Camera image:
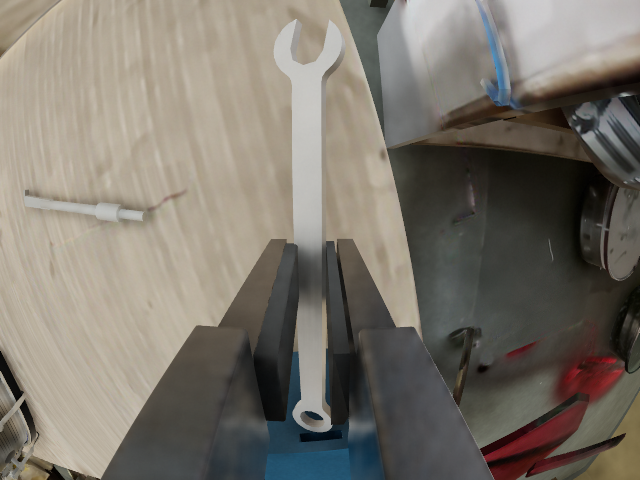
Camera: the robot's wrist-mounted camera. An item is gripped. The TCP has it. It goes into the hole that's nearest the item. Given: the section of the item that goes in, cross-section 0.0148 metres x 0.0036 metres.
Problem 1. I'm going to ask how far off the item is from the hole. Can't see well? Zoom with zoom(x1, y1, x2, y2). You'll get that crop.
zoom(250, 310, 420, 480)
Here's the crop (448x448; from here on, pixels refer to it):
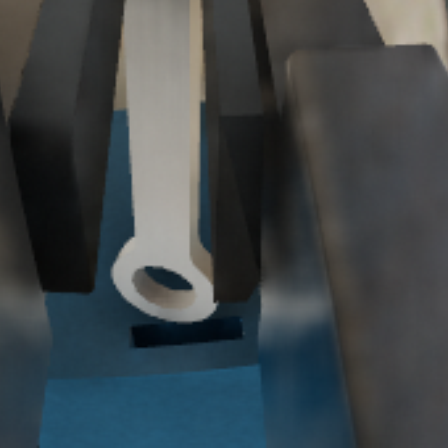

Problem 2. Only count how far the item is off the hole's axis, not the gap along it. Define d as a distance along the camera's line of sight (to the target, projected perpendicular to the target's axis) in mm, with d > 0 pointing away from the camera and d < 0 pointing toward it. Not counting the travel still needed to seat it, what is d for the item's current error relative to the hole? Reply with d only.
3.6

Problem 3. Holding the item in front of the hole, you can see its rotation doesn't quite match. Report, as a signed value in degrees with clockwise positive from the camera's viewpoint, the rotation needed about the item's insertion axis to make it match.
-21 degrees

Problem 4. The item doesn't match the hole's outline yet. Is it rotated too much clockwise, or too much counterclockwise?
It's rotated too much clockwise.

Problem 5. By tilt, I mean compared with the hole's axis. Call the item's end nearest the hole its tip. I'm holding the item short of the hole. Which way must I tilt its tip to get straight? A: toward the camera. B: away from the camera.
A

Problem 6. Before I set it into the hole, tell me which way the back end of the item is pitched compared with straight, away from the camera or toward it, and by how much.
Toward the camera by 4°

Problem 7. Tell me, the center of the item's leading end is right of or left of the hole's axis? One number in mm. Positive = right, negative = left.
-1.6

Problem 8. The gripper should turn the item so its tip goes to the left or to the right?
So the tip goes to the right.

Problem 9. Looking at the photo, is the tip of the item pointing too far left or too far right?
It's pointing too far left.
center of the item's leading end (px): (169, 310)
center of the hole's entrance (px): (185, 332)
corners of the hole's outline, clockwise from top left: (129, 325), (240, 315), (243, 338), (129, 348)
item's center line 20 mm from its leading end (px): (166, 217)
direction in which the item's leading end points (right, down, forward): [0.01, 0.96, 0.27]
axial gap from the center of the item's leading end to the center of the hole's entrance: 1.4 mm
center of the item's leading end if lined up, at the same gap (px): (184, 327)
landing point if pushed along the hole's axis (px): (170, 316)
